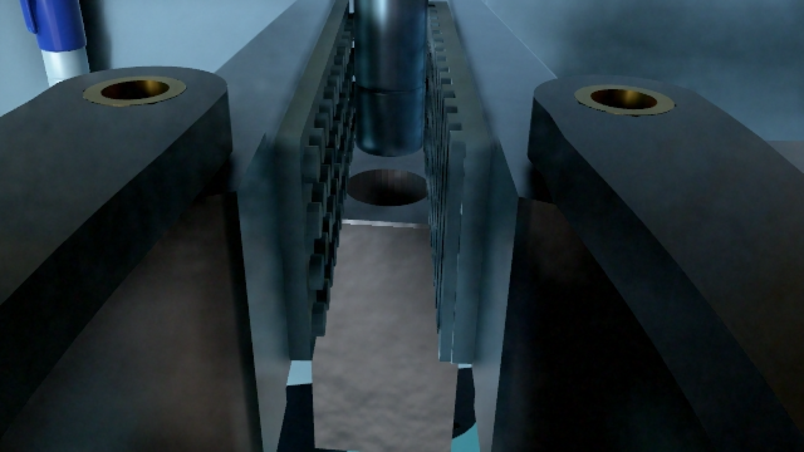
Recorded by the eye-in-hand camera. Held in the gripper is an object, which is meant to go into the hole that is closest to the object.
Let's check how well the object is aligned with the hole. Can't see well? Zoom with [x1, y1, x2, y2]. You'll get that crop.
[240, 0, 490, 250]
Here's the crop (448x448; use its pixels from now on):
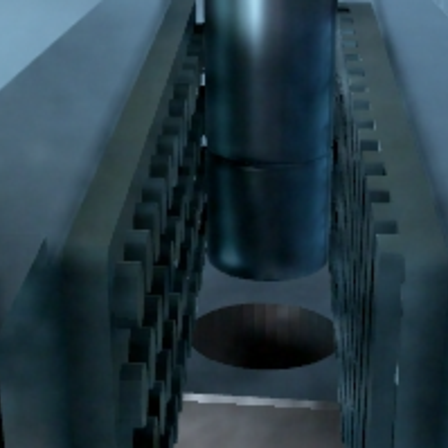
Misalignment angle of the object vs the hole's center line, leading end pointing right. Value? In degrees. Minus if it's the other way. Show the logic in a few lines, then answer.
Leading end at (267, 258)
10 mm back along its center line: (269, 150)
If it were straight, that would be at (270, 149)
The difference has a component of 1.1 px left
At about 11.66 px/mm, that's 1.1 / 11.66 = 0.1 mm
Its tail end leans asin(0.1 / 10) = 1° that way, so its leading end points right
=> 1
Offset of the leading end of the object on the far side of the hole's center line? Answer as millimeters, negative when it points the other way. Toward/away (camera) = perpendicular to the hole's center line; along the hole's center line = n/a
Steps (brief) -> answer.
Leading end at (267, 258), hole at (265, 334)
Gap along the axis ≈ 6.0 mm
Pushed straight in, it lands at (266, 319)
Its miss has a component of 15.1 px away from the camera
Scale that way ≈ 4.7 px/mm
Offset = 15.1 / 4.7 = 3.2 mm
=> 3.2
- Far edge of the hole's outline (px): (265, 302)
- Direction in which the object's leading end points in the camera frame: [-0.02, 0.87, 0.49]
